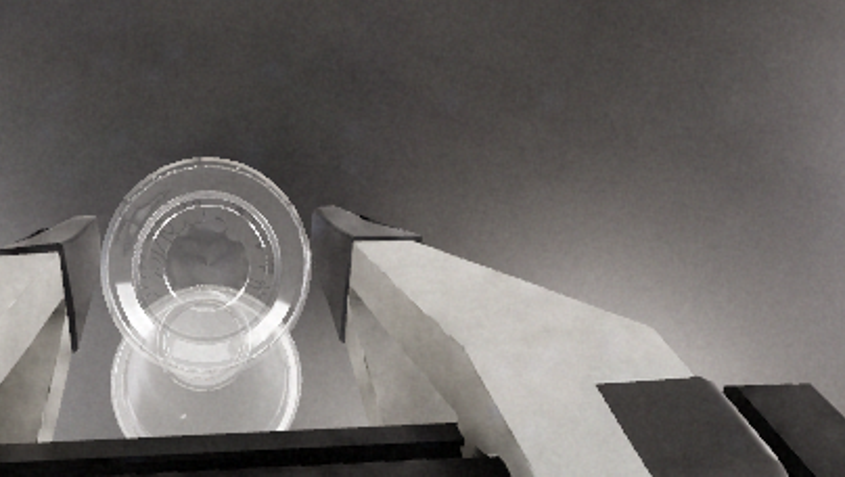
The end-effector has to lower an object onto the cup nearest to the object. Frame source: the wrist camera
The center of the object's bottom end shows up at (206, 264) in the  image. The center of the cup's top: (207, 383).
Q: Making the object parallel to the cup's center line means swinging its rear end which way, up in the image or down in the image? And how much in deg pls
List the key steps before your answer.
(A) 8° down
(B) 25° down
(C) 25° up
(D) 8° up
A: Leading end at (206, 264)
10 mm back along its center line: (206, 265)
If it were straight, that would be at (207, 272)
The difference has a component of 6.8 px up in the image
At about 4.77 px/mm, that's 6.8 / 4.77 = 1.4 mm
Its rear end leans asin(1.4 / 10) = 8° that way, so its leading end points down in the image
Answer: A

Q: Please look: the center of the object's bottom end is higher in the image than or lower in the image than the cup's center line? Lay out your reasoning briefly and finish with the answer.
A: Leading end at (206, 264), cup at (207, 383)
Gap along the axis ≈ 4.5 mm
Pushed straight on, it lands at (206, 260)
Its miss has a component of 122.6 px up in the image
Scale that way ≈ 4.4 px/mm
Offset = 122.6 / 4.4 = 27.9 mm
Answer: higher
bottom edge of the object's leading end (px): (206, 377)
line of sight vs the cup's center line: 19°
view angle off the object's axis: 2°
